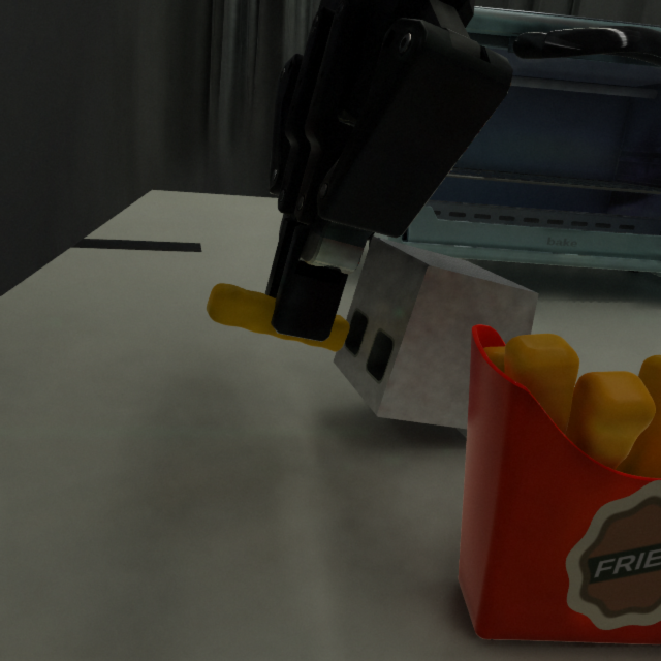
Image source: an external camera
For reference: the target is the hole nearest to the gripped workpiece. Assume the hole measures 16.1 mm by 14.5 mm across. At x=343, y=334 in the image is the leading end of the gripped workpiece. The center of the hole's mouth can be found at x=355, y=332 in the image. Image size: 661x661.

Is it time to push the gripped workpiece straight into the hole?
No. Swing the gripped workpiece's back end 4° toward the bottom of the picture, pivoting on its leading end. Move the gripped workpiece 2 mm toward the top of the picture and 7 mm away from the viewer. Then guide it straight in.
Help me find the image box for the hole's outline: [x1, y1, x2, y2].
[344, 307, 368, 357]
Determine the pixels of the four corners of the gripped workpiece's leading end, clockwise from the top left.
x=344, y=316, x=353, y=325, x=342, y=353, x=333, y=343
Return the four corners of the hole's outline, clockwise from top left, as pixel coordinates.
x=355, y=307, x=368, y=319, x=356, y=357, x=344, y=344
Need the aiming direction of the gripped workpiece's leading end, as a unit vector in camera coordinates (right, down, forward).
[0.88, 0.23, 0.41]
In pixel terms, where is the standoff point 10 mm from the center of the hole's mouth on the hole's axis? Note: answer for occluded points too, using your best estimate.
x=333, y=327
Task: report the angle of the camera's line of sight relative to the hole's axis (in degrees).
65°
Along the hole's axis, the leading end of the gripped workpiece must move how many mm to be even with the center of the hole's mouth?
8 mm
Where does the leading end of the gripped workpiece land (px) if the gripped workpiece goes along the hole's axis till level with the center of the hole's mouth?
x=362, y=338
